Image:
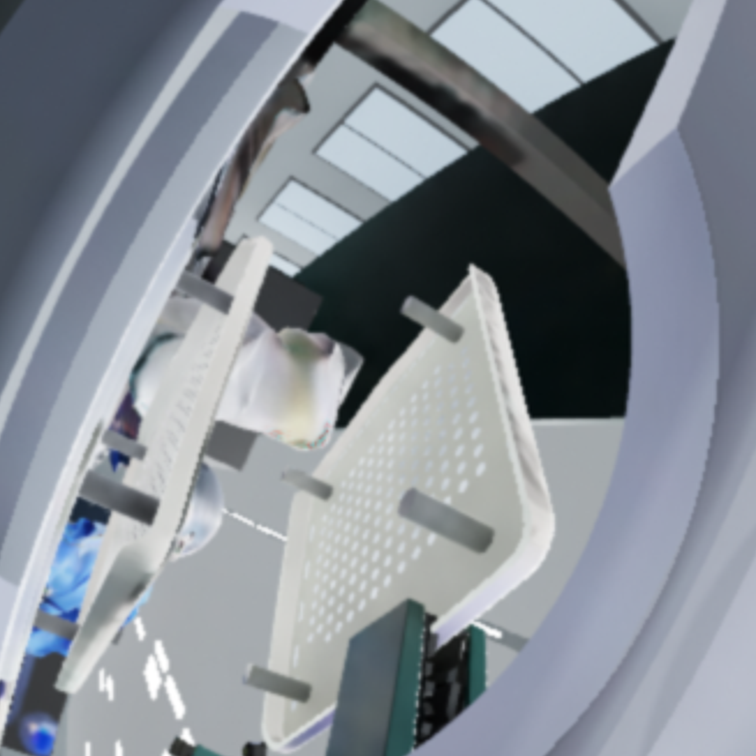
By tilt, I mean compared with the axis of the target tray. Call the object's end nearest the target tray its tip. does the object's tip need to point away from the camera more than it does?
no

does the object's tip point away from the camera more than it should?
yes

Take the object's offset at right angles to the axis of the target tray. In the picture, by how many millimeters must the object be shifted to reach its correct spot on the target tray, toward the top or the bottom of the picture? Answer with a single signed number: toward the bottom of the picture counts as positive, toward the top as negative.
+17 mm

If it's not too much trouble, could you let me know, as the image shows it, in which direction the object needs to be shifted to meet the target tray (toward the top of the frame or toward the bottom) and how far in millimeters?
Toward the bottom of the frame, 17 mm

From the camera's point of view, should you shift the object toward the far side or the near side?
The far side

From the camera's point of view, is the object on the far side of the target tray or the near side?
The near side

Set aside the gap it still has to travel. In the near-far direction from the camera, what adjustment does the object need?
Move it farther from the camera.
